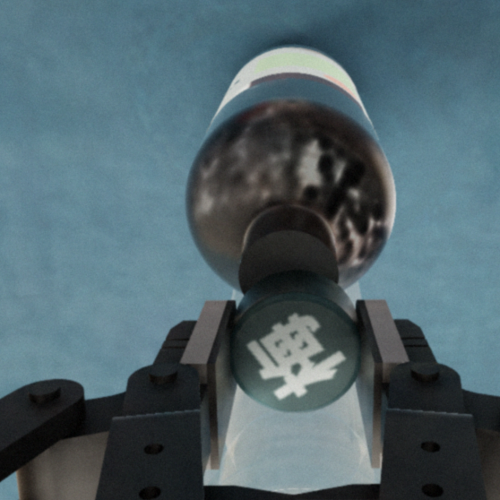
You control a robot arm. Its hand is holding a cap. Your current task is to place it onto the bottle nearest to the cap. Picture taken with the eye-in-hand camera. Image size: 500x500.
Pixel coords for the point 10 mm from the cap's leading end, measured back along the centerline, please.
[295, 346]
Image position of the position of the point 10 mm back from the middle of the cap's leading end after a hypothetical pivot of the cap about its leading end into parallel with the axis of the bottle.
[296, 350]
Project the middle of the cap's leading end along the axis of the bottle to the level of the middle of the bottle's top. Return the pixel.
[296, 318]
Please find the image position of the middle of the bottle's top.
[288, 276]
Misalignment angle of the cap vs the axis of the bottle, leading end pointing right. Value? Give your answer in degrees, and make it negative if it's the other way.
1
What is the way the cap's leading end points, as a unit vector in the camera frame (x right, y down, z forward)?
[-0.01, -0.29, 0.96]
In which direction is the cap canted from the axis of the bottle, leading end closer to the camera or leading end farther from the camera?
Farther
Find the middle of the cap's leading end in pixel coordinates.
[296, 327]
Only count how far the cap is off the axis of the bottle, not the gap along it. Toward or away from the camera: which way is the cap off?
Away from the camera
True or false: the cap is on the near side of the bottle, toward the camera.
False
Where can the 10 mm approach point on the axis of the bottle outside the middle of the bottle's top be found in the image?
[288, 296]
